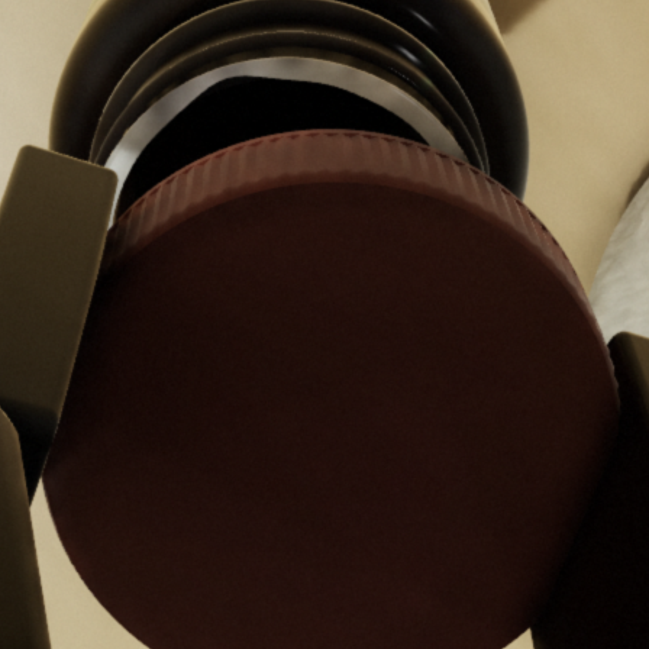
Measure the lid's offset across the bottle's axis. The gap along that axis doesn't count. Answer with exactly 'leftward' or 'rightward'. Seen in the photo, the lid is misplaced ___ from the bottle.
rightward
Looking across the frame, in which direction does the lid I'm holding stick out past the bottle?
To the right.
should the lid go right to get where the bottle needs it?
no
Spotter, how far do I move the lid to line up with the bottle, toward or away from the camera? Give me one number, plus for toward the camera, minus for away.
+1.4 mm
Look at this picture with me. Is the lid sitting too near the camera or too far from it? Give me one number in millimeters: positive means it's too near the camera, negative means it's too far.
-1.4 mm
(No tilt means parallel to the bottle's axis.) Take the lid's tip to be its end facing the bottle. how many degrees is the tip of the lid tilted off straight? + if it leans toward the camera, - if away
-3°
